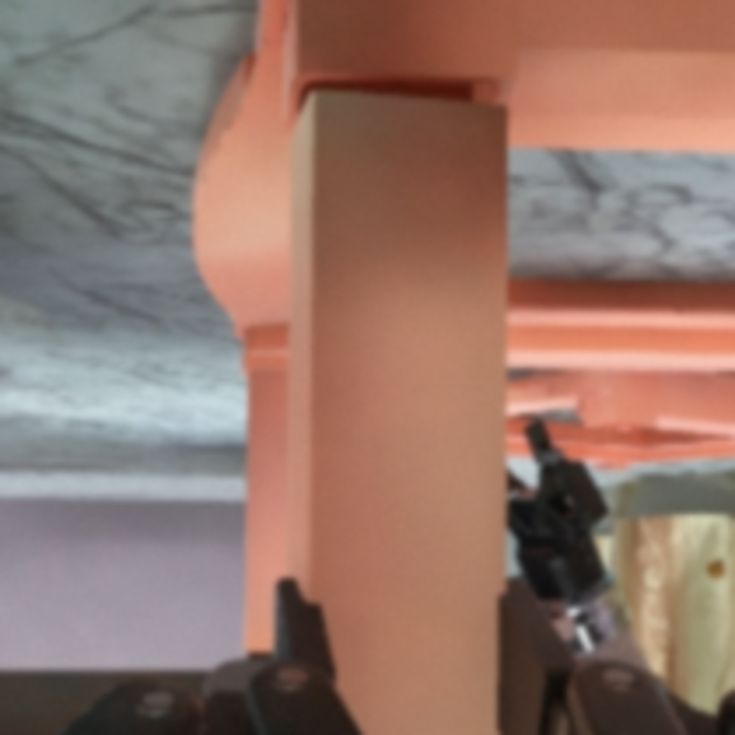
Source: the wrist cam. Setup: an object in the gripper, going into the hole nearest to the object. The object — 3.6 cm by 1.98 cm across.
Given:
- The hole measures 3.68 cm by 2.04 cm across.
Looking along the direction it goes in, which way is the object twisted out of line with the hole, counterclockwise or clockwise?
It's twisted 7° clockwise out of line.
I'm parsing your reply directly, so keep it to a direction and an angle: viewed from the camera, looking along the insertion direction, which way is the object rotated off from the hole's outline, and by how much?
clockwise 7°
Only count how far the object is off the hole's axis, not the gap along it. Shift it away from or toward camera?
Away
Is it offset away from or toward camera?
Toward
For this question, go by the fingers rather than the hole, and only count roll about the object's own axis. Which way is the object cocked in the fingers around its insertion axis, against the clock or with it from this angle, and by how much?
With the clock, 7°
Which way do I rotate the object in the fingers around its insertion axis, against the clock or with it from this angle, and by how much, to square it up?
Against the clock, 7°
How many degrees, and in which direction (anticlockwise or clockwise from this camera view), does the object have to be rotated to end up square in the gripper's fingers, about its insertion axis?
7°, anticlockwise
